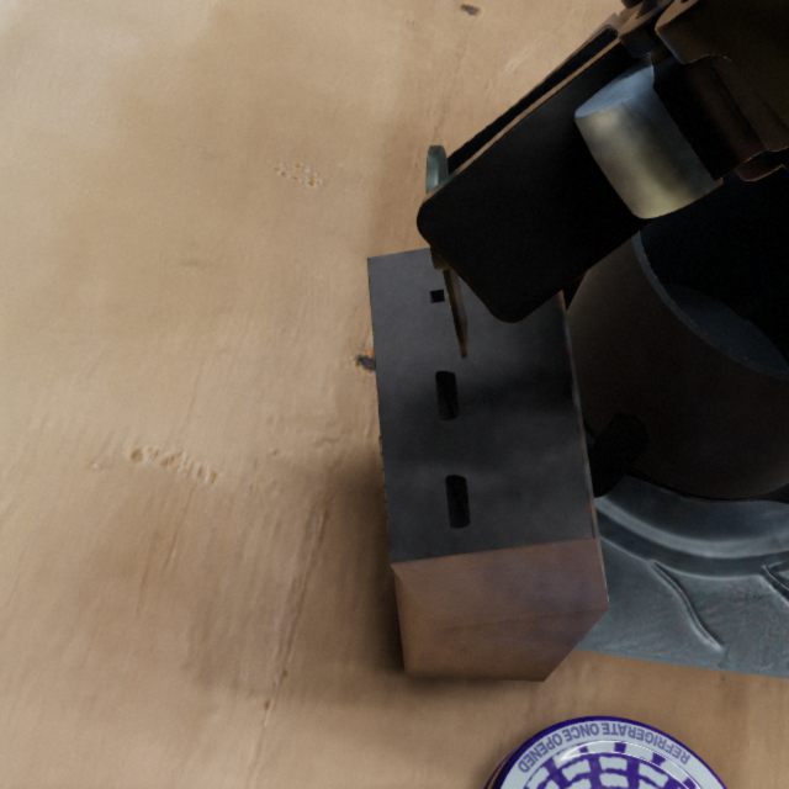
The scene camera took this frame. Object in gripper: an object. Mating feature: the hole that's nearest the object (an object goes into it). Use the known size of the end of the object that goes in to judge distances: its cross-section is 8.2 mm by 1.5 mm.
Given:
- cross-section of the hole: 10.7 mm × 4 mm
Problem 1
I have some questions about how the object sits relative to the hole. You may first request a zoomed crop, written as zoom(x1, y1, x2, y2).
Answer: zoom(330, 240, 580, 490)
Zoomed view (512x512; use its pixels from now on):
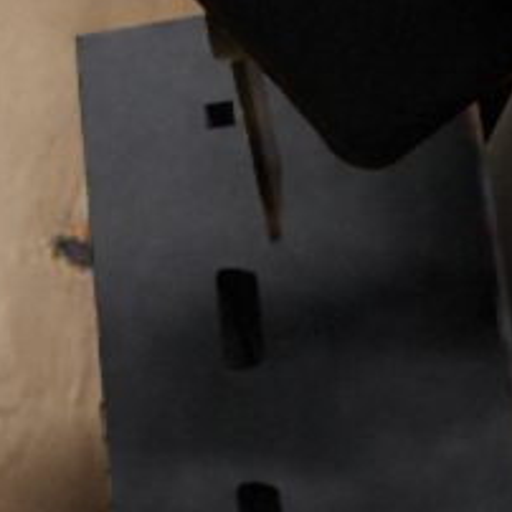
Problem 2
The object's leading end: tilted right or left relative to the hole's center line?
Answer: Left
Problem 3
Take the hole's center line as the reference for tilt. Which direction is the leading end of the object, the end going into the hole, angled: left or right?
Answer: left
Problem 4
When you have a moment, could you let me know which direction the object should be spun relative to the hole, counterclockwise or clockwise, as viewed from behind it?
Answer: Counterclockwise
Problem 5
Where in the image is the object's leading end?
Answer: (276, 206)
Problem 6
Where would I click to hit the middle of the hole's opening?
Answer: (240, 318)
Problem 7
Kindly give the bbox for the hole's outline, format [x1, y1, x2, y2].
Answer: [215, 268, 265, 370]
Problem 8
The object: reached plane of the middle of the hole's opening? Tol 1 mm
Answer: No
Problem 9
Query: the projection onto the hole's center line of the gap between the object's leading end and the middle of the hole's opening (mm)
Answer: 20
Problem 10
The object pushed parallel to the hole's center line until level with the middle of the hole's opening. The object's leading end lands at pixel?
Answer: (308, 296)
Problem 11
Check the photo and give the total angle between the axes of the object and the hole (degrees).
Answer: 3.9
